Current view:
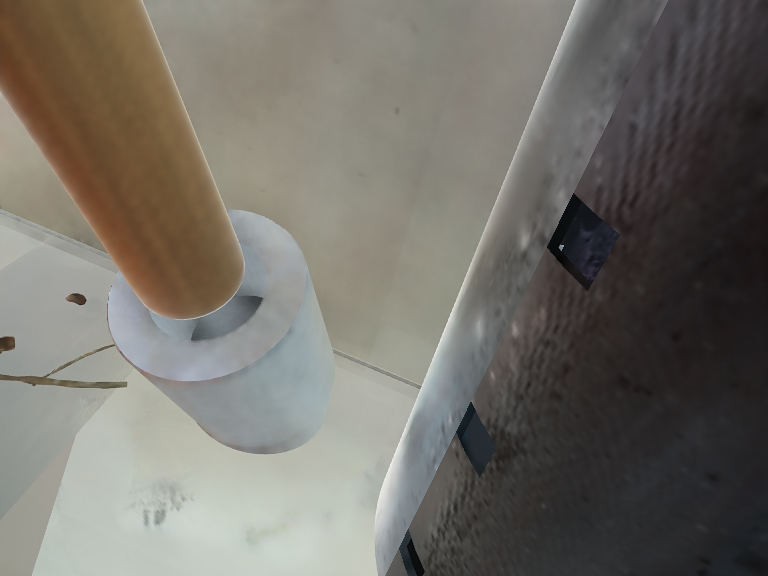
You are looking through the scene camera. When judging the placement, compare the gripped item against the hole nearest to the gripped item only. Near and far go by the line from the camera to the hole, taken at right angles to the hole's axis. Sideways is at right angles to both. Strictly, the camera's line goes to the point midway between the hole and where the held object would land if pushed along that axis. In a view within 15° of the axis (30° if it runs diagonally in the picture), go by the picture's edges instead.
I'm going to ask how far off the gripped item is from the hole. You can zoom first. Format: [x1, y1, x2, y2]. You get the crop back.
[0, 0, 470, 470]
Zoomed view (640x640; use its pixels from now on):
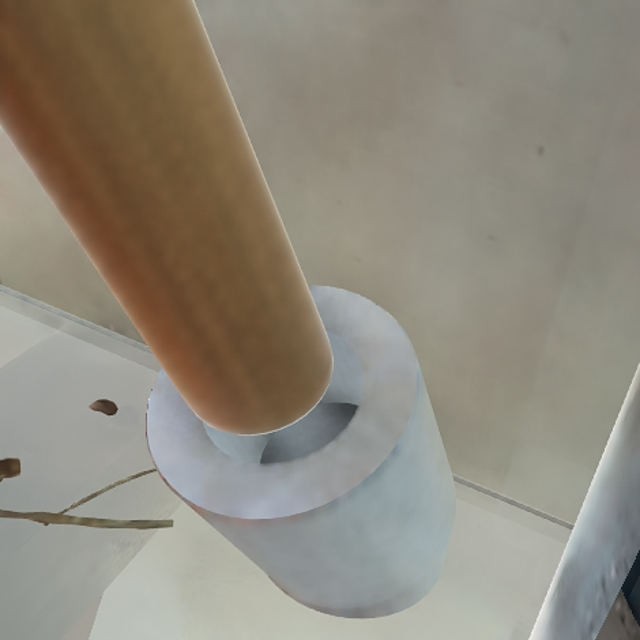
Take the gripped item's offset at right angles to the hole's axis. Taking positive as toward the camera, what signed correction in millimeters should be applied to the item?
-1.1 mm
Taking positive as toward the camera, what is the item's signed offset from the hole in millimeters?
+1.1 mm
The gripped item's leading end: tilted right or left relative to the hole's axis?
Left
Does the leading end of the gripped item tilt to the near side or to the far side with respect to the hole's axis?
Near side
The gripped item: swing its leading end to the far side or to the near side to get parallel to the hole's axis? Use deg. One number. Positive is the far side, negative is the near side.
4
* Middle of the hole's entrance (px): (282, 391)
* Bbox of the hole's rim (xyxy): [200, 325, 363, 464]
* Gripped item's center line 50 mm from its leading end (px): (126, 85)
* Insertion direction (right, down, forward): [0.04, 0.50, 0.86]
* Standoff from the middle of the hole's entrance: 5.4 mm
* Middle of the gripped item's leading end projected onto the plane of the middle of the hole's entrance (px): (276, 401)
